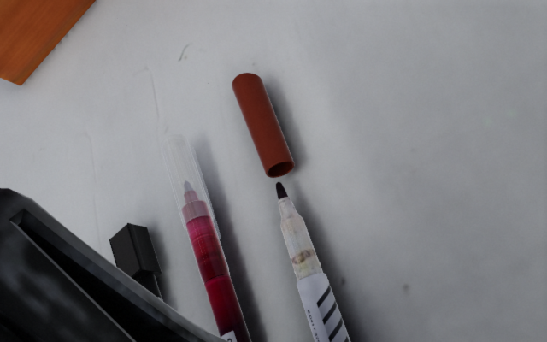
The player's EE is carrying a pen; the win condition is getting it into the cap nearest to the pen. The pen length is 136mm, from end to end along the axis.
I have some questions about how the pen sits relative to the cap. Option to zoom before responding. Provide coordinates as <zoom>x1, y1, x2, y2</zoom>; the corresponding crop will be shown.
<zoom>210, 130, 330, 250</zoom>
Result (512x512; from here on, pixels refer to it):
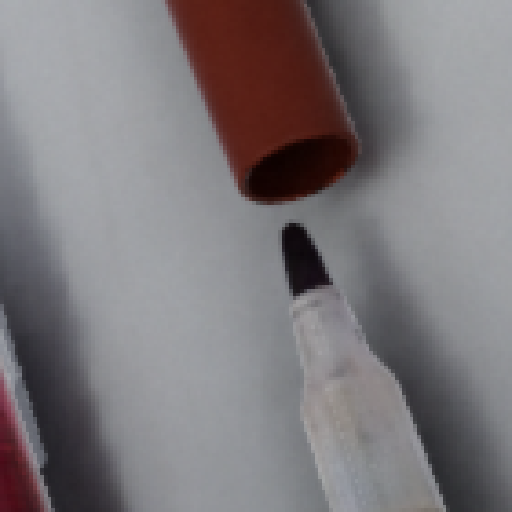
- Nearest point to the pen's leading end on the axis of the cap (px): [314, 205]
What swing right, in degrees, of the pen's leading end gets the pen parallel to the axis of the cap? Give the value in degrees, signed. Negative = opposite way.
-2
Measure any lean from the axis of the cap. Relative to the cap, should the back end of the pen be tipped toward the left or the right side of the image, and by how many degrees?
Toward the right side, 2 degrees
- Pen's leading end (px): [289, 224]
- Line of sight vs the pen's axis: 64°
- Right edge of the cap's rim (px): [352, 150]
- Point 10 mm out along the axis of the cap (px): [340, 272]
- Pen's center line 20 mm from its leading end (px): [363, 440]
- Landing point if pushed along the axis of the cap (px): [276, 189]
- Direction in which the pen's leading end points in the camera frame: [-0.29, -0.84, 0.46]
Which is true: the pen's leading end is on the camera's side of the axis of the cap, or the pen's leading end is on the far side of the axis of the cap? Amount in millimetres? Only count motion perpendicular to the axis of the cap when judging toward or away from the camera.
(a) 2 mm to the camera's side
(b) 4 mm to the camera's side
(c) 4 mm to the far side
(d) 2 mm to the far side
d
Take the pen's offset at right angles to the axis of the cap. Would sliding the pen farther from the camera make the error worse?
Yes
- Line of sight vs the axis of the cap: 63°
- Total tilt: 2°
